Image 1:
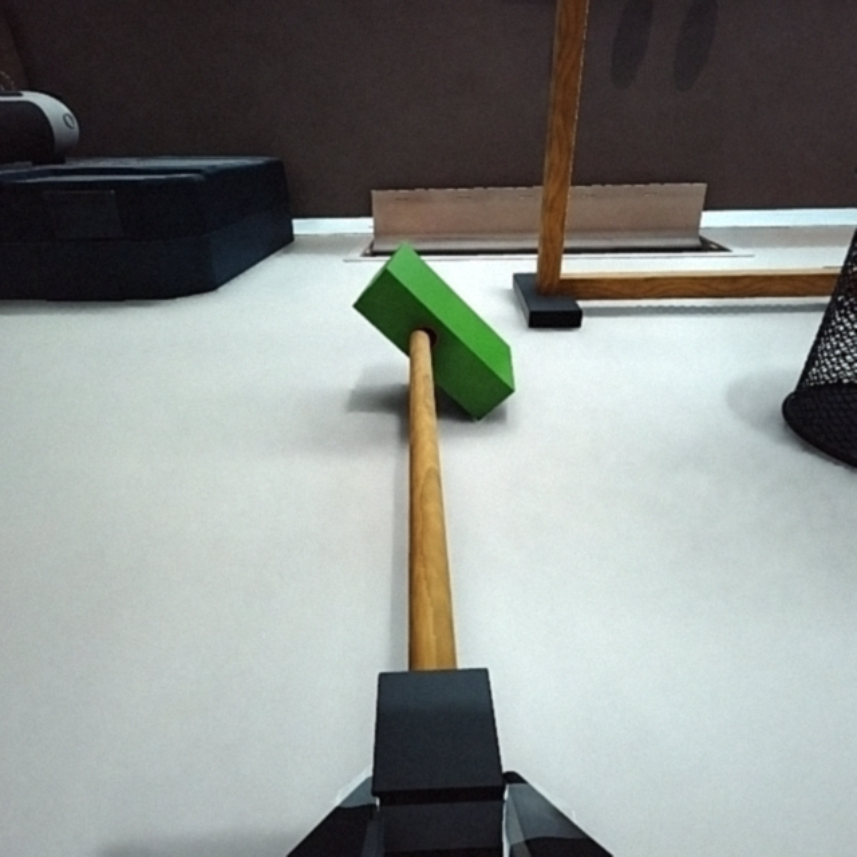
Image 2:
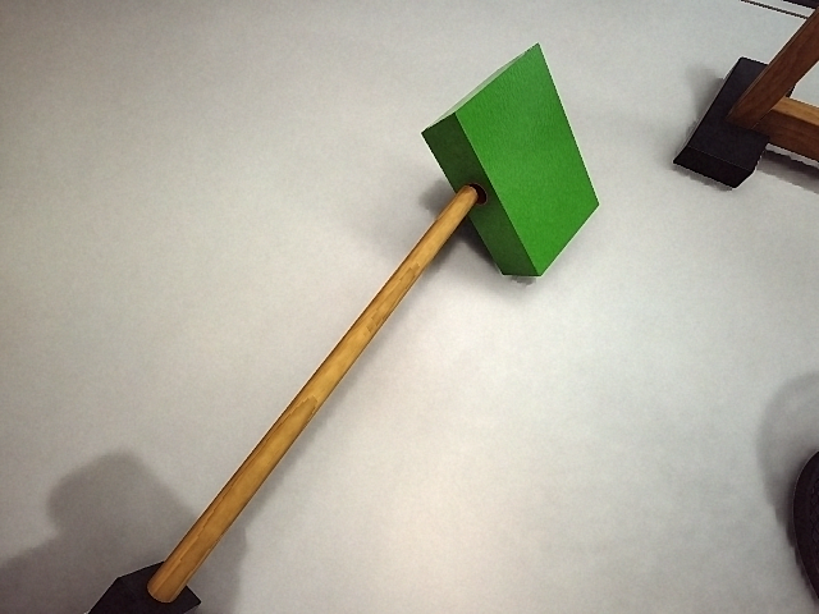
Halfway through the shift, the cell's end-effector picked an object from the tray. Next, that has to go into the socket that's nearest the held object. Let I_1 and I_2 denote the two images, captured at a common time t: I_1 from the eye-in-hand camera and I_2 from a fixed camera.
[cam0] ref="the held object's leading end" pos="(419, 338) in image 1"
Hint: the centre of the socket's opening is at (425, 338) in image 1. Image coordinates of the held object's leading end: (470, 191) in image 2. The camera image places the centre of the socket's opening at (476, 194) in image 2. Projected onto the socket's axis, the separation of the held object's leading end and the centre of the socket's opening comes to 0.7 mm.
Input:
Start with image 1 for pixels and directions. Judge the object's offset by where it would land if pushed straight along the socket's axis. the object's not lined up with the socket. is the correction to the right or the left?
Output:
to the right
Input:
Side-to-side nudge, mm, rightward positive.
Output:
2 mm
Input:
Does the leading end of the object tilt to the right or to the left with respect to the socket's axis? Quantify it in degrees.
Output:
left, 7°
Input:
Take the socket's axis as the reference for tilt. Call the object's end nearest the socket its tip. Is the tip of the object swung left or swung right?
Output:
It's swung left.
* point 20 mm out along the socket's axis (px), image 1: (420, 356)
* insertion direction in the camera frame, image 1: [0.09, -0.51, 0.86]
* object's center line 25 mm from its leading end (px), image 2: (438, 234)
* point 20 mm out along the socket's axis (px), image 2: (445, 224)
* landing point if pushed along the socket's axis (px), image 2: (471, 190)
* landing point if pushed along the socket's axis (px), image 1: (419, 338)
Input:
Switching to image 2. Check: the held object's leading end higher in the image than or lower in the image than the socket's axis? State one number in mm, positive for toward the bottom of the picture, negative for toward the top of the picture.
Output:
-2
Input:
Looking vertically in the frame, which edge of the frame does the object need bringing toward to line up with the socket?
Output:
The bottom edge
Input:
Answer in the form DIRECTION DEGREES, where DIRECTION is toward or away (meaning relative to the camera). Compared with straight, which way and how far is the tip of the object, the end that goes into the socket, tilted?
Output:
away 3
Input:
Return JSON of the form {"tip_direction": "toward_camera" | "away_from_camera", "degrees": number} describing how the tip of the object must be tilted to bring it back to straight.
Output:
{"tip_direction": "toward_camera", "degrees": 3}
